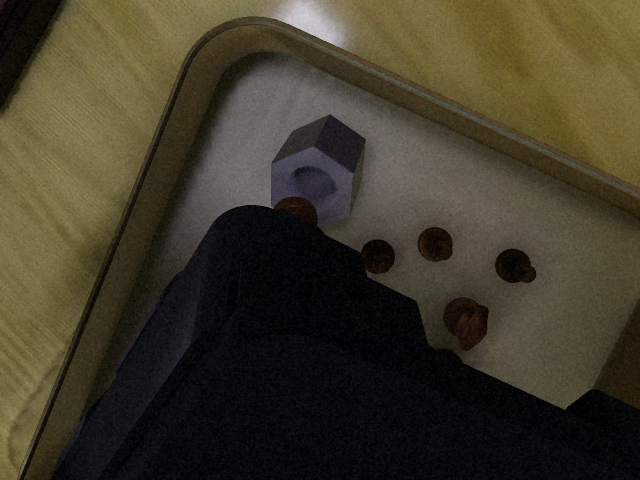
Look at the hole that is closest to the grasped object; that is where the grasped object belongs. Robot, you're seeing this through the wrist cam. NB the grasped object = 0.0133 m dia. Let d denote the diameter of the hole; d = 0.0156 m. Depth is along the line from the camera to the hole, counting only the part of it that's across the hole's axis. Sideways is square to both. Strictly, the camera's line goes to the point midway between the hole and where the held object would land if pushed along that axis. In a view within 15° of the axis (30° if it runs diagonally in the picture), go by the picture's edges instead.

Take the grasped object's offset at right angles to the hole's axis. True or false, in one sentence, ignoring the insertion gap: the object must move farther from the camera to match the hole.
False, it must not move farther from the camera.
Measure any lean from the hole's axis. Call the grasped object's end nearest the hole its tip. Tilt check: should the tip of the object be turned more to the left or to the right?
right
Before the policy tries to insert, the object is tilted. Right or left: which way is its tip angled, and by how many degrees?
Left, 15 degrees
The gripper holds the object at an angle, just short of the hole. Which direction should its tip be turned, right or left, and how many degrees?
Right, 15 degrees
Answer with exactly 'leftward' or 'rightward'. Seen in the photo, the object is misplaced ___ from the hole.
leftward
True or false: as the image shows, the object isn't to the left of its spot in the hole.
False
